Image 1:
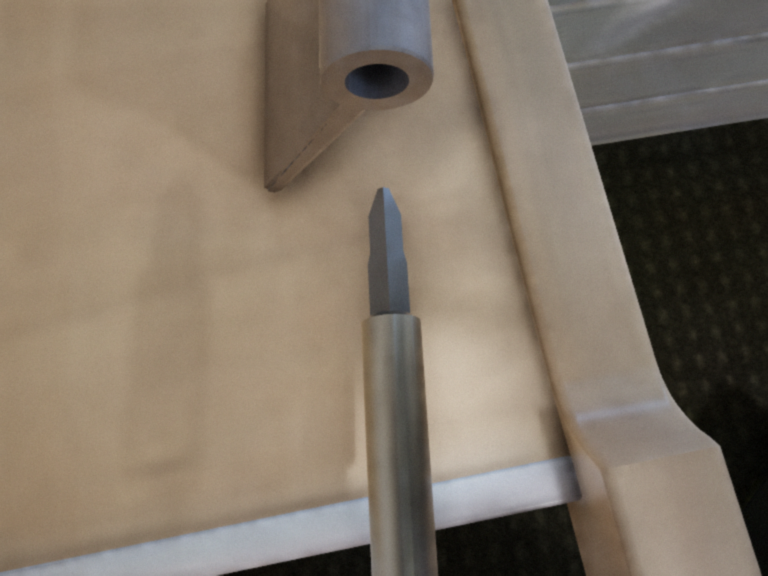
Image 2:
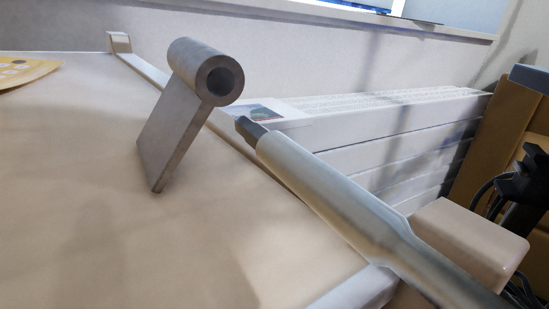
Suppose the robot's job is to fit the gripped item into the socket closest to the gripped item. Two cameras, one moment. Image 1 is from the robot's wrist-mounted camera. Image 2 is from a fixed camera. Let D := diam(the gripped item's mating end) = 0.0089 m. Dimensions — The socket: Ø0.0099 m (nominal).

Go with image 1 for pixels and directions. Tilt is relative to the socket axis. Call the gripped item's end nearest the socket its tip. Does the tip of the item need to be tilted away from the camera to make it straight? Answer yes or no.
no
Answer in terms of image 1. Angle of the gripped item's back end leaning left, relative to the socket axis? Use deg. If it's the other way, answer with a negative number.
-1
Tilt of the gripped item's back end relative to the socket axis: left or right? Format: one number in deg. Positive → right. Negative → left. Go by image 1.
1
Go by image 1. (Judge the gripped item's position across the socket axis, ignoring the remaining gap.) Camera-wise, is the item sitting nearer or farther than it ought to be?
farther
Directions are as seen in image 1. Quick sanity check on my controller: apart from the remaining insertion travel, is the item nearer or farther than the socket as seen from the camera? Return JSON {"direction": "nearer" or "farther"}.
{"direction": "farther"}
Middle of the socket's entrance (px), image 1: (376, 82)
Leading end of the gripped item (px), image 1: (383, 189)
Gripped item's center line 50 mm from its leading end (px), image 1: (401, 521)
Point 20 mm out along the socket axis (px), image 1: (381, 203)
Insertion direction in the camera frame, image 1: [-0.04, -0.95, 0.30]
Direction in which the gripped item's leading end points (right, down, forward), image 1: [-0.05, -0.95, 0.32]
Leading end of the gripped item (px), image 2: (236, 119)
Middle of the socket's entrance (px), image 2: (220, 82)
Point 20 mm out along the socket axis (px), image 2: (245, 99)
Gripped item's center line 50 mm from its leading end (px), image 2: (349, 209)
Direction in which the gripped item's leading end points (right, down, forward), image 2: [-0.49, -0.40, 0.77]
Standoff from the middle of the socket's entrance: 14.4 mm
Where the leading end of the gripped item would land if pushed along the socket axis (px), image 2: (220, 105)
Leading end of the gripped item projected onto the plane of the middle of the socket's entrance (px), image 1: (380, 107)
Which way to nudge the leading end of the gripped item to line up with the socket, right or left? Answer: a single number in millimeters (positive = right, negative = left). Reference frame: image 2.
0.8
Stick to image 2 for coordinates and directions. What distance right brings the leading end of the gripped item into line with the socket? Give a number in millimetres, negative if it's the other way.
0.8
